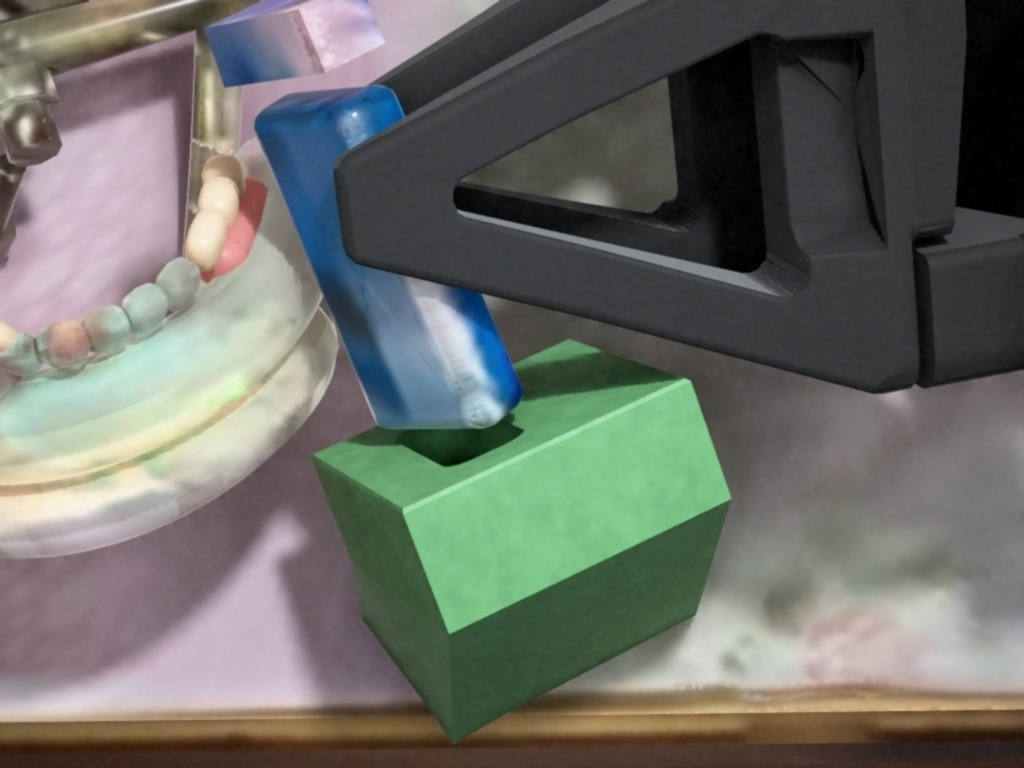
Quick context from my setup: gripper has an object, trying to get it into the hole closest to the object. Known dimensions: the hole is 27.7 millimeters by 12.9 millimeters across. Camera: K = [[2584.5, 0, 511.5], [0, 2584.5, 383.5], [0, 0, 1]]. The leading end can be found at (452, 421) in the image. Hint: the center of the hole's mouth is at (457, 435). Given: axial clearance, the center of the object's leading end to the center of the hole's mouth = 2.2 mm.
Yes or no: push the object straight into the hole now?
No. Roll the object 24° clockwise, as seen from its tail end. Then slide it straight in.
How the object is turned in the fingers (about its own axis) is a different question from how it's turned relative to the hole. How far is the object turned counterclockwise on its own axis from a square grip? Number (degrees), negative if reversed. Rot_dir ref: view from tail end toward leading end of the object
31
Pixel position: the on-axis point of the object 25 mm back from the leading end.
(389, 264)
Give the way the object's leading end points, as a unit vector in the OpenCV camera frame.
[0.35, 0.89, 0.28]
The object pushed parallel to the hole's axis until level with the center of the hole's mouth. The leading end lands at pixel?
(457, 435)
